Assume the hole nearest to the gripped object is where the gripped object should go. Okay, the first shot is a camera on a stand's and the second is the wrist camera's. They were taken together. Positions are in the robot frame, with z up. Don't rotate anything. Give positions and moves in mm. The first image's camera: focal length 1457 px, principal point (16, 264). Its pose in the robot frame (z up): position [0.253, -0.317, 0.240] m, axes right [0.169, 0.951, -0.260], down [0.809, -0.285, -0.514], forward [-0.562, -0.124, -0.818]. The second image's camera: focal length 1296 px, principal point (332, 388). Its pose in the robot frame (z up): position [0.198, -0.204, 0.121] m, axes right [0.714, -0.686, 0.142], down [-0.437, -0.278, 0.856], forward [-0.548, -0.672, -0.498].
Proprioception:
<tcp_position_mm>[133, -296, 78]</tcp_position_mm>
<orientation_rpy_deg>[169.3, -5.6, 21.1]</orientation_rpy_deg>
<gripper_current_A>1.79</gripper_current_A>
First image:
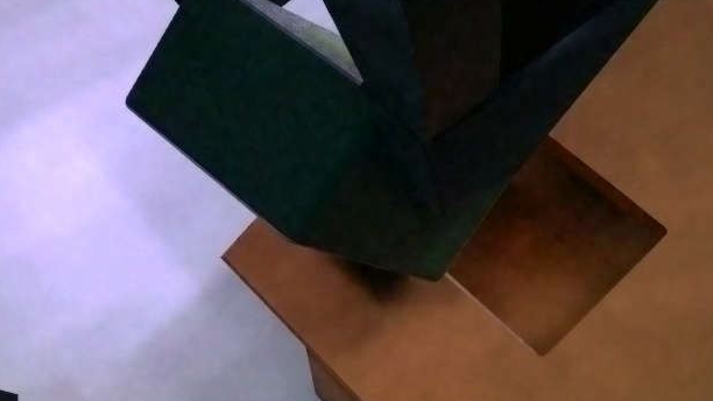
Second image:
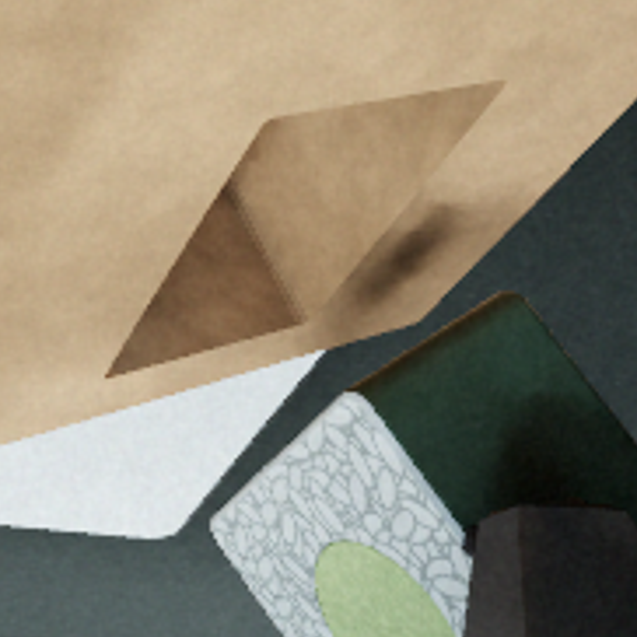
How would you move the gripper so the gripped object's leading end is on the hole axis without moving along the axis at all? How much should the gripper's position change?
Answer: [8, 8, 3]

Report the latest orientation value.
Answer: [169.3, -5.6, 21.1]
